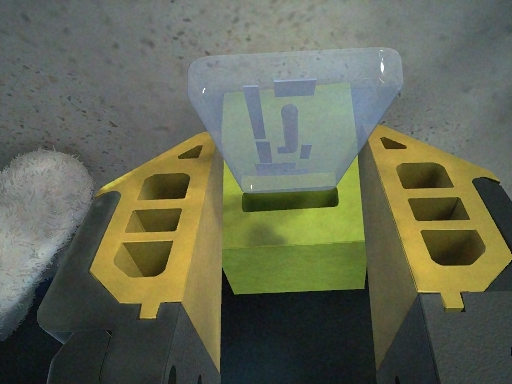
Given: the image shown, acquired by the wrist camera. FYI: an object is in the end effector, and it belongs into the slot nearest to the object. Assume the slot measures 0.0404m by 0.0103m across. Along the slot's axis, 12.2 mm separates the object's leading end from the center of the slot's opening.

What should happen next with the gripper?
Tilt the object's back end 25° away from the viewer, pivoting on its leading end. Then push it straight in.
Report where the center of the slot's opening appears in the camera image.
(289, 199)
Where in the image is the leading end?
(288, 183)
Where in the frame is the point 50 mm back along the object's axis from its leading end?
(289, 158)
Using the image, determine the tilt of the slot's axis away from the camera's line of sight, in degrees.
32°
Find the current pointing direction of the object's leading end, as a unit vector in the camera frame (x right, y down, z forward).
[0.06, 0.14, 0.99]
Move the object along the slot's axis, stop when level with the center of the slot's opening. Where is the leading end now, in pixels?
(290, 199)
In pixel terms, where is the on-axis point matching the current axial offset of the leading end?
(287, 183)
